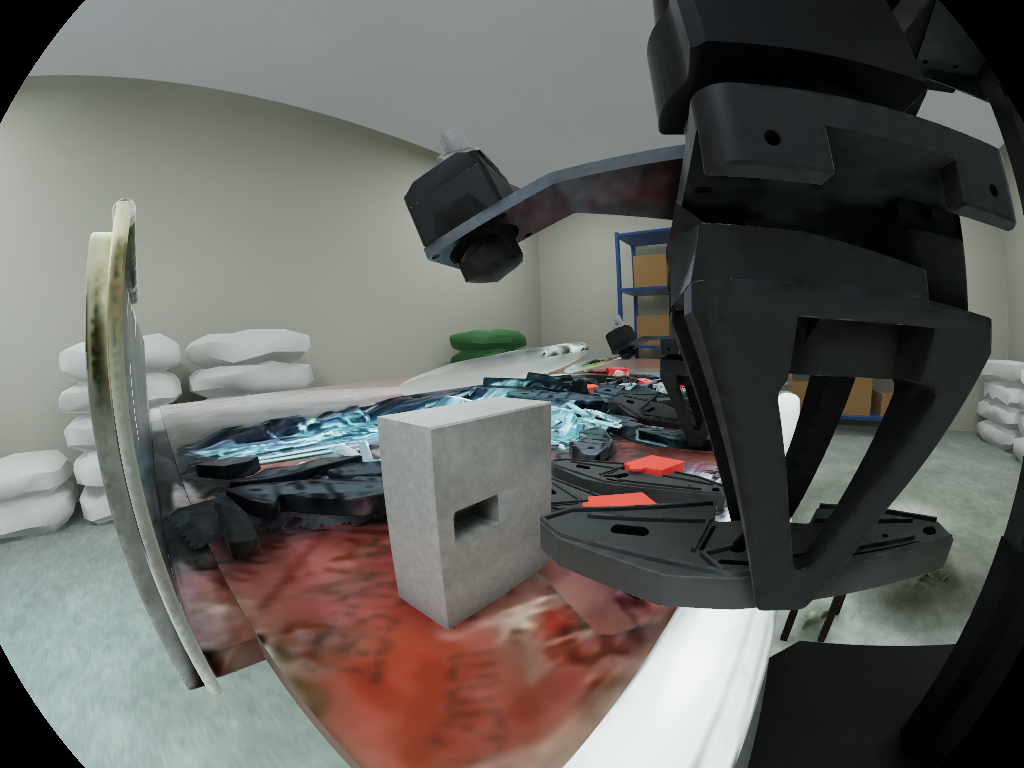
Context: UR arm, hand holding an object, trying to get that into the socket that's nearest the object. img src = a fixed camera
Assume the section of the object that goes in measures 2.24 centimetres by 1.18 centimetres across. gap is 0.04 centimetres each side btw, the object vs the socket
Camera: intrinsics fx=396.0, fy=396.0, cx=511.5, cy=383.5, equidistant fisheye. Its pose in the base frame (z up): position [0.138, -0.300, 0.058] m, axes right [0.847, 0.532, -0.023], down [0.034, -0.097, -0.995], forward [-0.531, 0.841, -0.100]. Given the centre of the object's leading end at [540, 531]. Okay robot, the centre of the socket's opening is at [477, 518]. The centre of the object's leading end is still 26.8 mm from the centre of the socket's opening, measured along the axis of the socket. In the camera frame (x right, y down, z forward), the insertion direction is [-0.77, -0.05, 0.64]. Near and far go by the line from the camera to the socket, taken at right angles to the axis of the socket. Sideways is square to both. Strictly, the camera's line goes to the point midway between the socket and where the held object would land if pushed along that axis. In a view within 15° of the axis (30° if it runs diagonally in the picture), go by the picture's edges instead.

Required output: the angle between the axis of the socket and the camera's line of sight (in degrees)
49.5 degrees

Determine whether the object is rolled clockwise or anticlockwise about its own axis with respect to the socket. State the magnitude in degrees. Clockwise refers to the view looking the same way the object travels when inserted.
anticlockwise, 2.2 degrees

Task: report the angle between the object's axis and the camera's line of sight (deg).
70.9 degrees

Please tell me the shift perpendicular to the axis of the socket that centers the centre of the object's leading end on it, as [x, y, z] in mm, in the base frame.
[-0.2, -1.8, -2.1]

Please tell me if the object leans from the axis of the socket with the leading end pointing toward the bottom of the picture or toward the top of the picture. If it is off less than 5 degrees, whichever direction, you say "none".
down

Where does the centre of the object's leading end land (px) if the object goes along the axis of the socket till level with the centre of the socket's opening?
[480, 511]

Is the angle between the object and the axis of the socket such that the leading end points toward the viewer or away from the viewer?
toward

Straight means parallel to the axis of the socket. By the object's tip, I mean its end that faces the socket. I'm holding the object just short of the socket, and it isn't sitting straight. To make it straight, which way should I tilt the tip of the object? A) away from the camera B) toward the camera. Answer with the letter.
A

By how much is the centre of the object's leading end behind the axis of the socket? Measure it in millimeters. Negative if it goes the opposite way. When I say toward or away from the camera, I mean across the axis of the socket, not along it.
0

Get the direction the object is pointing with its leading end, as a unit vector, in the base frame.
[-0.99, -0.13, -0.02]

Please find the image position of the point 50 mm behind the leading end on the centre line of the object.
[697, 547]

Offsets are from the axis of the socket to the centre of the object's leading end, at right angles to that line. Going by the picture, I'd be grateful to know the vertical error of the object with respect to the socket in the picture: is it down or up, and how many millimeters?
Up, 3 mm

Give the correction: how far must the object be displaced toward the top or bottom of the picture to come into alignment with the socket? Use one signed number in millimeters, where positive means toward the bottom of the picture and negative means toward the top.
+3 mm

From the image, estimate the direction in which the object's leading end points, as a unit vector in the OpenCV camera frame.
[-0.91, 0.00, 0.42]

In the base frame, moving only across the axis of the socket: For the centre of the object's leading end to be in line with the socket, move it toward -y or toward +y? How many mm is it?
-y, 2 mm

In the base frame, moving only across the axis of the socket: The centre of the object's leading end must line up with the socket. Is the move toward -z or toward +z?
-z

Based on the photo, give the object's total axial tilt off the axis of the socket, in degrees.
14.9 degrees
